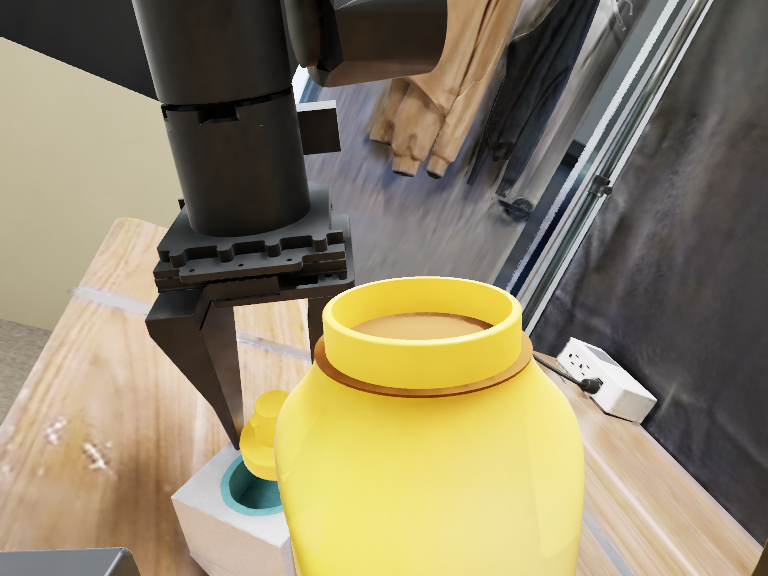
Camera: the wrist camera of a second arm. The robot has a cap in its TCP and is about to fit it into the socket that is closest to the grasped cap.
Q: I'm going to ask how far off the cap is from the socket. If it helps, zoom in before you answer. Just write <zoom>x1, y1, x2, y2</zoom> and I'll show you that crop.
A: <zoom>170, 350, 390, 570</zoom>
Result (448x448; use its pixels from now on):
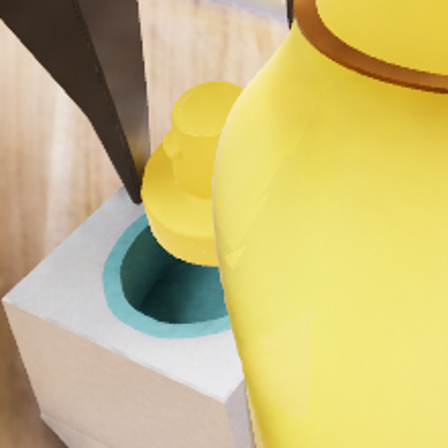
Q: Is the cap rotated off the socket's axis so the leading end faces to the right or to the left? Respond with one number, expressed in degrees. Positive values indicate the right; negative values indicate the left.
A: 1
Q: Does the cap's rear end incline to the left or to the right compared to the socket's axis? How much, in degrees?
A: 1 degree left
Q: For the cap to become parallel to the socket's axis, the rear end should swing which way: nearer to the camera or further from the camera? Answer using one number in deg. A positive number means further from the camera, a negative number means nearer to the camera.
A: 7
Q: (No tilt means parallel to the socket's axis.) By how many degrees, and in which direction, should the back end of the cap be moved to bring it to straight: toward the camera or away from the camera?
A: 7°, away from the camera
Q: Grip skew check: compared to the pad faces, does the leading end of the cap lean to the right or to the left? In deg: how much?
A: 0 degrees
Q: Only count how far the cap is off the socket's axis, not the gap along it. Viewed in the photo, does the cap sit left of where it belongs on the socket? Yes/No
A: No
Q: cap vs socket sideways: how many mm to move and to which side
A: 9.6 mm, left
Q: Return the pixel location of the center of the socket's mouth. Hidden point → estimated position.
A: (205, 256)
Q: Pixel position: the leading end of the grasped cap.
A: (232, 196)
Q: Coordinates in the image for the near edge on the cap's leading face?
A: (248, 261)
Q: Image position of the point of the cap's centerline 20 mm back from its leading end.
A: (218, 139)
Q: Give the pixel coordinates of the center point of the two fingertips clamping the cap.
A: (224, 178)
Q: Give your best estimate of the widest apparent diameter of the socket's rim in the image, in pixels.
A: 175
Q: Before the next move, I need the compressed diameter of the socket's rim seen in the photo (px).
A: 118
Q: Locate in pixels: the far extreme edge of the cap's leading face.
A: (218, 139)
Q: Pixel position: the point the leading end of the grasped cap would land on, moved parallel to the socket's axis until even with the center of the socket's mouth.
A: (244, 253)
